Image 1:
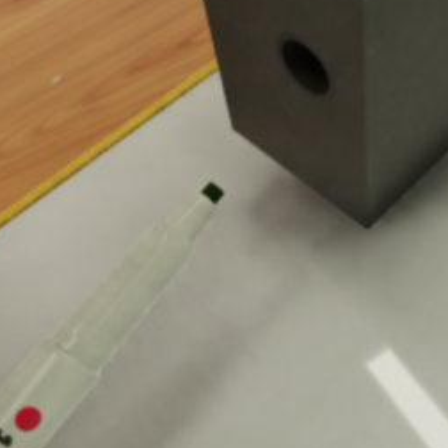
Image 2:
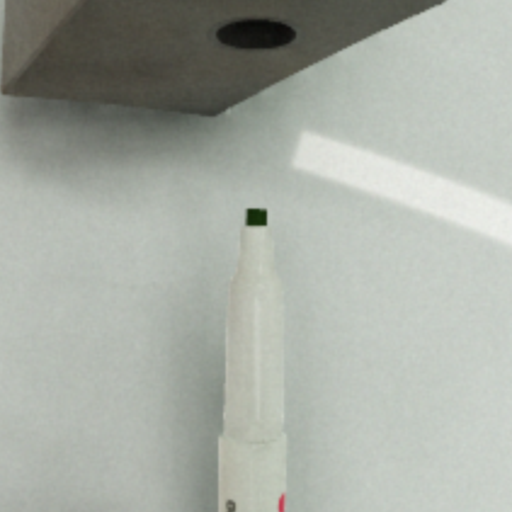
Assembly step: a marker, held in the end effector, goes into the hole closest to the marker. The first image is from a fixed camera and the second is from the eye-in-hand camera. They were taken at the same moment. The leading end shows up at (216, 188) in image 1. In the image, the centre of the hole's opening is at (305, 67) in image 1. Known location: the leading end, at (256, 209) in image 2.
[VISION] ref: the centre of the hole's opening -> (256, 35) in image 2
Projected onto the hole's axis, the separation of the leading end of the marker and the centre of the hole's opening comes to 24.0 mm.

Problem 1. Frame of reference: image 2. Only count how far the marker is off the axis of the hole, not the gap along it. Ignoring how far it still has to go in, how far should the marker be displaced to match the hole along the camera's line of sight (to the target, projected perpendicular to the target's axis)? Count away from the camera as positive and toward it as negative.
-6 mm

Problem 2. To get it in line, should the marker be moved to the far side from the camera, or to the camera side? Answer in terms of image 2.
To the camera side, 6 mm.

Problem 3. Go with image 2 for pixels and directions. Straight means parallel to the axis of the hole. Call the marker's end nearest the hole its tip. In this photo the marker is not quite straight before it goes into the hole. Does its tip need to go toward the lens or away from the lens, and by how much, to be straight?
Away from the lens, 11°

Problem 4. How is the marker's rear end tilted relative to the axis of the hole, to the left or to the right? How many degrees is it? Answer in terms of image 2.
1° left
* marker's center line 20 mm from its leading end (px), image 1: (131, 288)
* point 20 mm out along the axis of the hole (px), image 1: (216, 140)
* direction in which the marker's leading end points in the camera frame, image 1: [0.57, -0.76, 0.29]
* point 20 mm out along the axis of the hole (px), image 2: (256, 170)
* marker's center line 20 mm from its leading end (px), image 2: (254, 349)
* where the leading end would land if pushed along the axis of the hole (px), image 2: (255, 51)
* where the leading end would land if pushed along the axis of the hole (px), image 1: (321, 99)
